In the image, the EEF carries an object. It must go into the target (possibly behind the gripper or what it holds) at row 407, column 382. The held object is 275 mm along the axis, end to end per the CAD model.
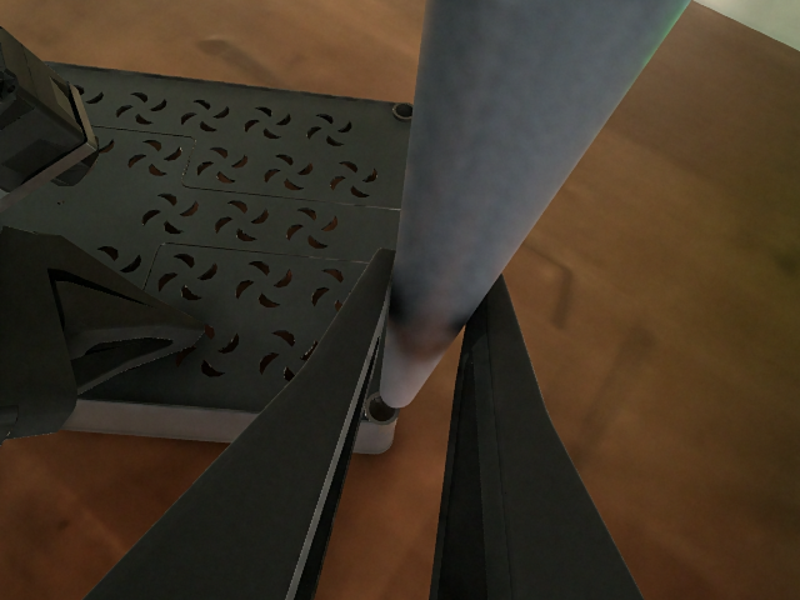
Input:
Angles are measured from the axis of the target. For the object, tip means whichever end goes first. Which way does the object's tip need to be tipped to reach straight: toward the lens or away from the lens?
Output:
Toward the lens, by 11°.

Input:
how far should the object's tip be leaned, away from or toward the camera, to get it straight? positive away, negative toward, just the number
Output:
-11°

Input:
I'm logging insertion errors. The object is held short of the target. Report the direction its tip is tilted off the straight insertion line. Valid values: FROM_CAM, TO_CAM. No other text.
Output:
FROM_CAM

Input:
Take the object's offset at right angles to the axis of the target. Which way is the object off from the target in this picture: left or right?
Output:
right

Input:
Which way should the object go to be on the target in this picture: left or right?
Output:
left

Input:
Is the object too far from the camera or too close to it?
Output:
Too far from the camera, by 6.7 mm.
